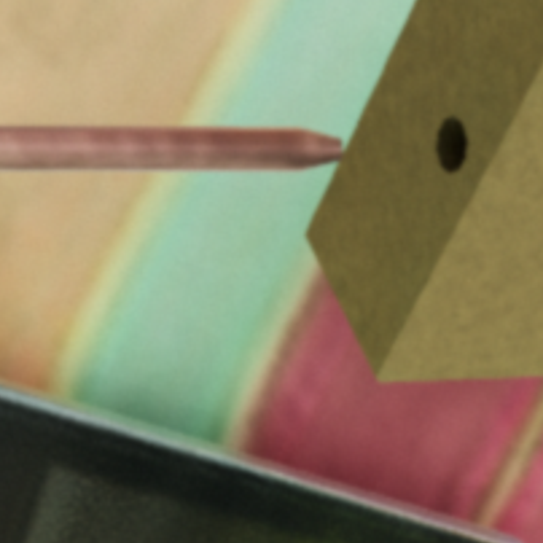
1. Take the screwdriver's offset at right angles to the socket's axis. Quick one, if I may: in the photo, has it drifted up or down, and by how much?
Down, 1 mm
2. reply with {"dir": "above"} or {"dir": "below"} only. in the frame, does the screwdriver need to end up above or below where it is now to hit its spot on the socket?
{"dir": "above"}
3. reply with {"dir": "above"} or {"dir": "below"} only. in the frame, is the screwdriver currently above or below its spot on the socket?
{"dir": "below"}
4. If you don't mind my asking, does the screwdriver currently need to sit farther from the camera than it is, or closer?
closer
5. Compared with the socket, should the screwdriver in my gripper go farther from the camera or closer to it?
It should go closer to the camera.
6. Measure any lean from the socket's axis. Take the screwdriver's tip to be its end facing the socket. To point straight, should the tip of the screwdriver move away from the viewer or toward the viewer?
away
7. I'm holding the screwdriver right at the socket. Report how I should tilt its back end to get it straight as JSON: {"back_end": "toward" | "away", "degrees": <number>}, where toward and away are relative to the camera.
{"back_end": "toward", "degrees": 22}
